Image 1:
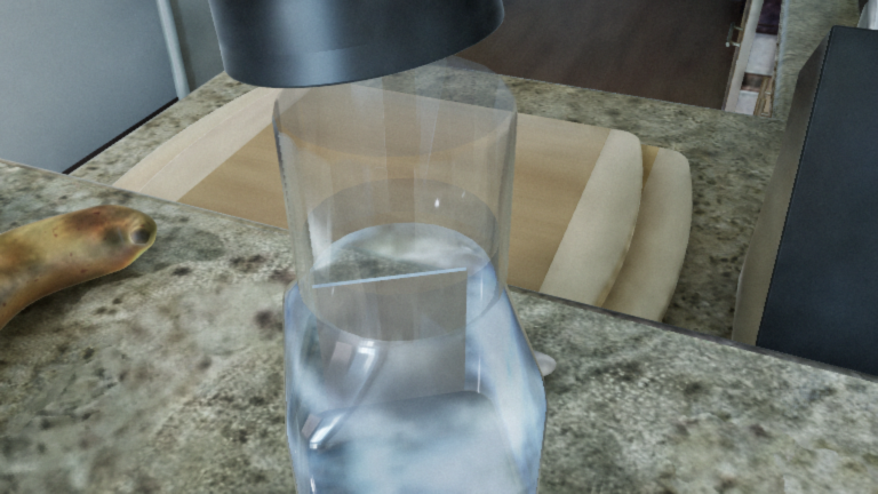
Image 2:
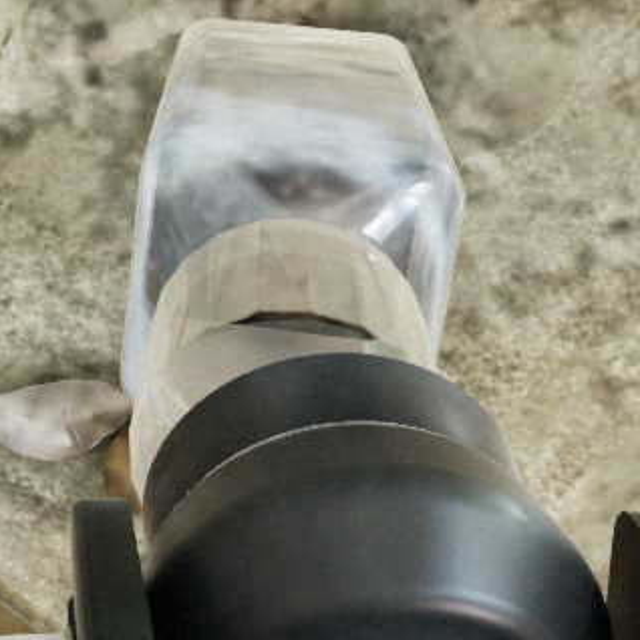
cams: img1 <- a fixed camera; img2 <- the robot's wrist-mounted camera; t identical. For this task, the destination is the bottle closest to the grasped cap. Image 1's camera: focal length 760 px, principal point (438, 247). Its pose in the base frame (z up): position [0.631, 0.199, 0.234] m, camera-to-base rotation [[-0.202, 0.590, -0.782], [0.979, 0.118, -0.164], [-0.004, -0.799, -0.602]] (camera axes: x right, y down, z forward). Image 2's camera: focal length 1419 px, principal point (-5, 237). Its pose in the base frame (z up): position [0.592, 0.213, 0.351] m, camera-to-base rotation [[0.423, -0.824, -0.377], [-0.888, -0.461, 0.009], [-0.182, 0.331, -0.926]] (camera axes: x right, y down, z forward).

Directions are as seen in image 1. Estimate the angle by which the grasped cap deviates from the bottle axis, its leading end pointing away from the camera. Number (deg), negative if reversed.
-7

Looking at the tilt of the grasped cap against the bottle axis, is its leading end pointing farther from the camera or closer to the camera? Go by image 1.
Closer

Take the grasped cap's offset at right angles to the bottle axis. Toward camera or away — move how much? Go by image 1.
1.0 mm away from the camera.

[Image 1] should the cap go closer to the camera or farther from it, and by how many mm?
farther from the camera, 1.0 mm

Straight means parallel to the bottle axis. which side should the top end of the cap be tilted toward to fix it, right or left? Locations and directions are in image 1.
right

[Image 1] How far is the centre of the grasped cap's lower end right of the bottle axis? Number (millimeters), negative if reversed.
-4.8

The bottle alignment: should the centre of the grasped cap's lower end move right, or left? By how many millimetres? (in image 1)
Right, 4.8 mm
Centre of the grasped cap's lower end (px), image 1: (364, 36)
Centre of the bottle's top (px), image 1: (395, 96)
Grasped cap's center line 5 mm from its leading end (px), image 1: (358, 7)
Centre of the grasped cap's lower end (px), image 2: (327, 508)
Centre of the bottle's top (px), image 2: (287, 463)
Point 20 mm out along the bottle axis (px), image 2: (289, 540)
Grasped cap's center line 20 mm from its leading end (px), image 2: (354, 616)
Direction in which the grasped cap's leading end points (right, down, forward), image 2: [0.05, -0.46, 0.89]
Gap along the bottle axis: 11.7 mm
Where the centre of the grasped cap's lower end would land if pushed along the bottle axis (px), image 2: (324, 464)
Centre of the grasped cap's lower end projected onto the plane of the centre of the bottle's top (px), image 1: (368, 99)
